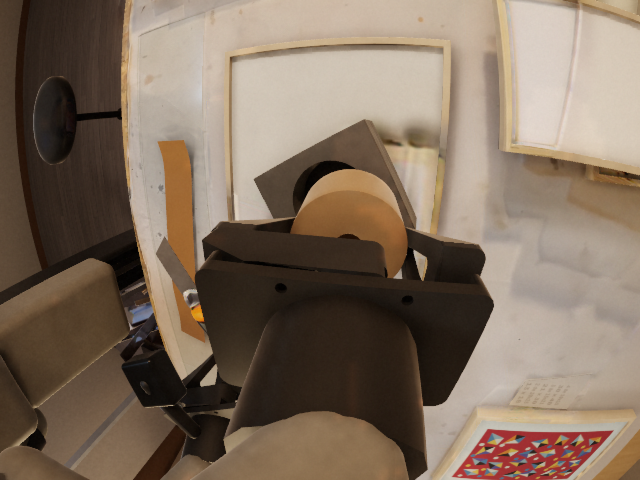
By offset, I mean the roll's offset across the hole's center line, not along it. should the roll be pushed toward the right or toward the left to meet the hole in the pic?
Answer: toward the left

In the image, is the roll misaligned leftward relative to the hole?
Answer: No

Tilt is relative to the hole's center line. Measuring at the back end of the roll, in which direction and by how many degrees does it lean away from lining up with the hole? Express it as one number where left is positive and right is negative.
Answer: -11°

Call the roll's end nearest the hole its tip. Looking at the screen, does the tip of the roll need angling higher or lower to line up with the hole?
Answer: Lower

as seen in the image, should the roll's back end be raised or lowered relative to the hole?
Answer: it should be raised.

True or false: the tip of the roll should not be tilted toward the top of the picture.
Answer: True
